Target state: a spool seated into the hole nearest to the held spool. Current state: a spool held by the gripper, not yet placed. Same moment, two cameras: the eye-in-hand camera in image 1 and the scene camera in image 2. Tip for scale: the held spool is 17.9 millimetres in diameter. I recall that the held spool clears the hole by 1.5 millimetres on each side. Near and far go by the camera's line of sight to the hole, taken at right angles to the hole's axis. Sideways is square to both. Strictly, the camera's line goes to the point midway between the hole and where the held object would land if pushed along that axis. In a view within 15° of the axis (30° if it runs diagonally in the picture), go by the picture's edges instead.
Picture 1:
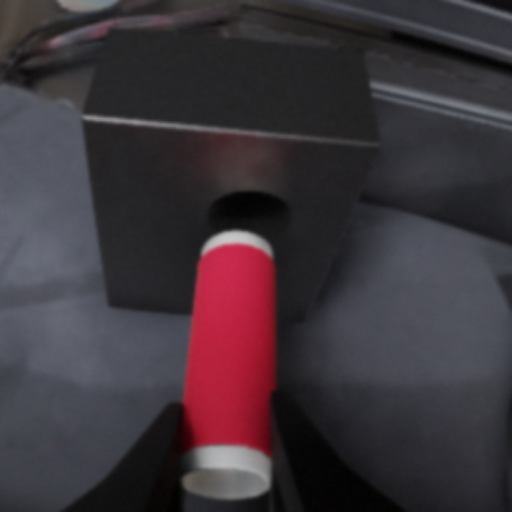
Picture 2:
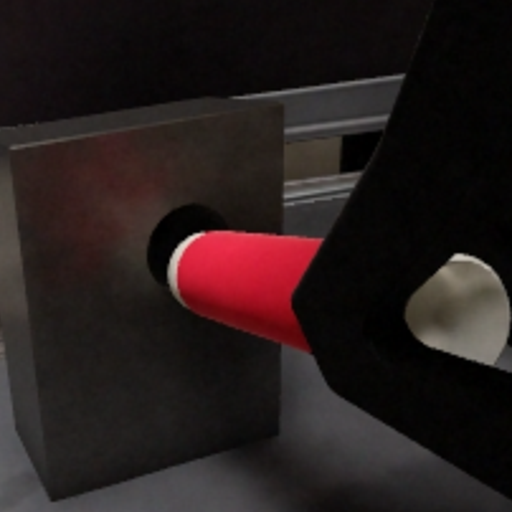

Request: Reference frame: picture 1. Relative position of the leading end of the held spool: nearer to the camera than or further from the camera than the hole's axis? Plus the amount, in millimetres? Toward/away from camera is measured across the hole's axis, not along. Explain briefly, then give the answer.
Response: Picture 1: leading end at (237, 254), hole at (250, 217)
Picture 2: leading end at (204, 272), hole at (189, 249)
Let g be the gap along the axis, d the offset away from picture 1's camera, and s the offset to the right in picture 1
s ≈ -2.7 mm
In picture 1 it looks 9.0 mm out along the axis: 0.81 g + 0.59 d + 0.01 s = 9.0
In picture 2 it looks 3.0 mm across the axis (down is positive): 0.77 d - 0.63 s = 3.0
Solving: g = 9.9 mm, d = 1.7 mm
Final answer: 1.7 mm further
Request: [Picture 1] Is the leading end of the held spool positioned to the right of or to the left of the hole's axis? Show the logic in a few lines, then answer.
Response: Leading end at (237, 254), hole at (250, 217)
Gap along the axis ≈ 10.0 mm
Pushed straight in, it lands at (238, 220)
Its miss has a component of 11.0 px to the left
Scale that way ≈ 4.08 px/mm
Offset = 11.0 / 4.08 = 2.7 mm
Final answer: left
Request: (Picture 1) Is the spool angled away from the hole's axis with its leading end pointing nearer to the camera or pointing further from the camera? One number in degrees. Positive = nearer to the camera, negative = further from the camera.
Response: -11
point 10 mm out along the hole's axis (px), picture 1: (249, 251)
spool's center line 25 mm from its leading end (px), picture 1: (233, 340)
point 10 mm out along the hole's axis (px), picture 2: (214, 261)
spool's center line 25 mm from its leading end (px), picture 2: (281, 288)
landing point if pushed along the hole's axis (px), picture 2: (179, 259)
